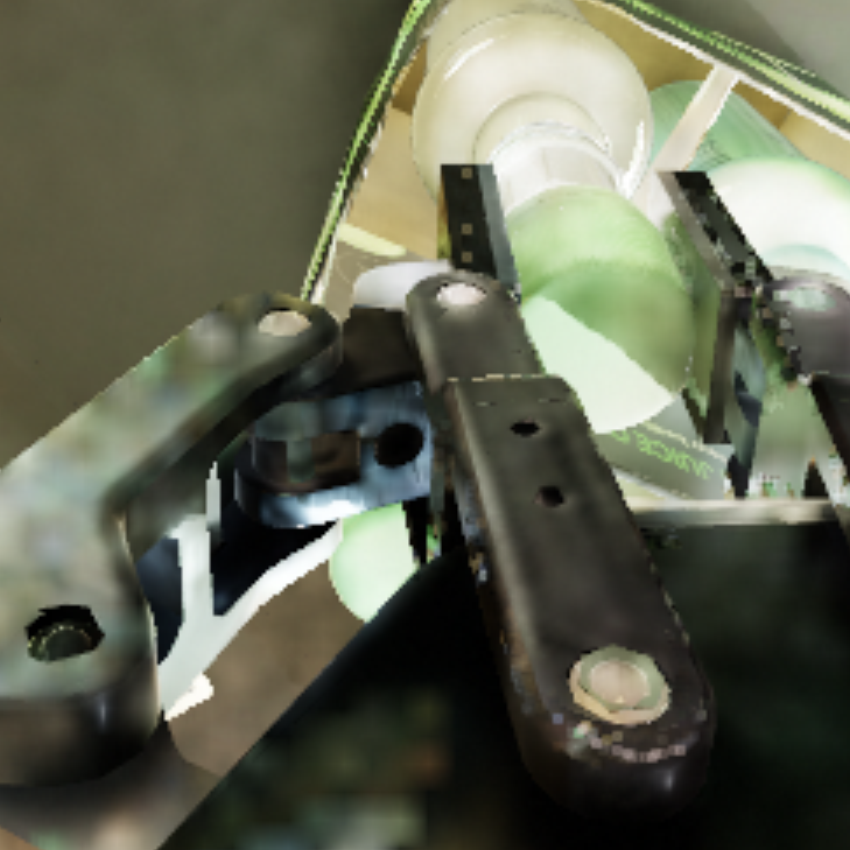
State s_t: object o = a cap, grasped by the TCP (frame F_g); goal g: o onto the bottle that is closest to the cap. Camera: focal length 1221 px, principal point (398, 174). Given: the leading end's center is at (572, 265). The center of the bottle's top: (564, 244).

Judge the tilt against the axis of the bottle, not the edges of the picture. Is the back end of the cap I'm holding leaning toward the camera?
No.

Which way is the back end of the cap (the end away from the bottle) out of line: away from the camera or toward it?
Away from the camera

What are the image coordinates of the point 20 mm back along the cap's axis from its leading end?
(596, 339)

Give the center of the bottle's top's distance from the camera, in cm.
18.5 cm

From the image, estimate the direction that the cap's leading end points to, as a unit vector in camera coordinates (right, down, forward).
[-0.02, -0.39, 0.92]

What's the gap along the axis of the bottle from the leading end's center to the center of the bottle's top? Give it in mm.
13.1 mm

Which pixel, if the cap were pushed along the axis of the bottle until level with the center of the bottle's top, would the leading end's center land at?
(563, 234)
